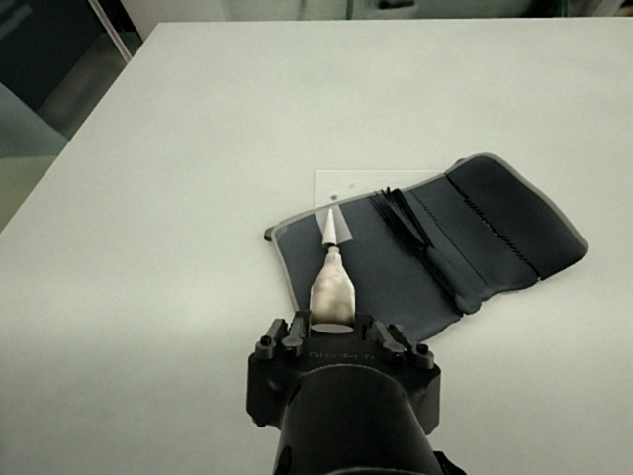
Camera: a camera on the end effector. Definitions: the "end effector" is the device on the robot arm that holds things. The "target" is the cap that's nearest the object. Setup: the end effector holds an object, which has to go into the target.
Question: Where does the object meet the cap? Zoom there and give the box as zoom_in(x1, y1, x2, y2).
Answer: zoom_in(280, 200, 380, 300)
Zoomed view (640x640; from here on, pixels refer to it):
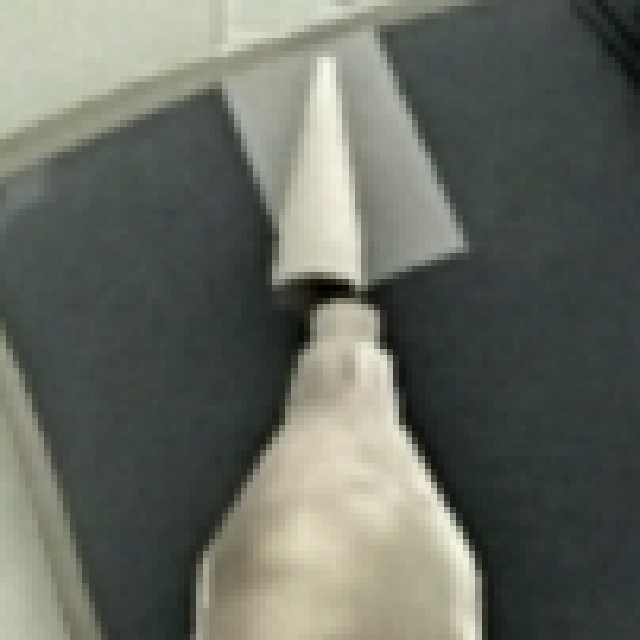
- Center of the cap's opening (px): (317, 294)
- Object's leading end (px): (345, 317)
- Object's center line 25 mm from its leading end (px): (342, 445)
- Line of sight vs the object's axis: 59 deg
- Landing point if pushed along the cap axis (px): (345, 309)
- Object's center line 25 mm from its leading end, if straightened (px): (343, 449)
